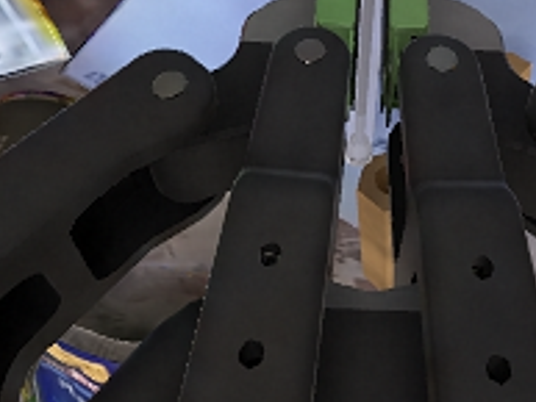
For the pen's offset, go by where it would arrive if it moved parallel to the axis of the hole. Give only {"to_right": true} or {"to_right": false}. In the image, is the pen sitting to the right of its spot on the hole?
{"to_right": false}
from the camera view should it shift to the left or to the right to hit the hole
to the right
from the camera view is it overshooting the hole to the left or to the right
to the left
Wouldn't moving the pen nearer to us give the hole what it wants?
Yes
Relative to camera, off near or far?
Far
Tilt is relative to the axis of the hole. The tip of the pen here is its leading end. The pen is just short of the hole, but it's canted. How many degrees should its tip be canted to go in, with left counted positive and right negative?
-5°
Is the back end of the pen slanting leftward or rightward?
It slants rightward.
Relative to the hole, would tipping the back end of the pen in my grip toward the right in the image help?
No
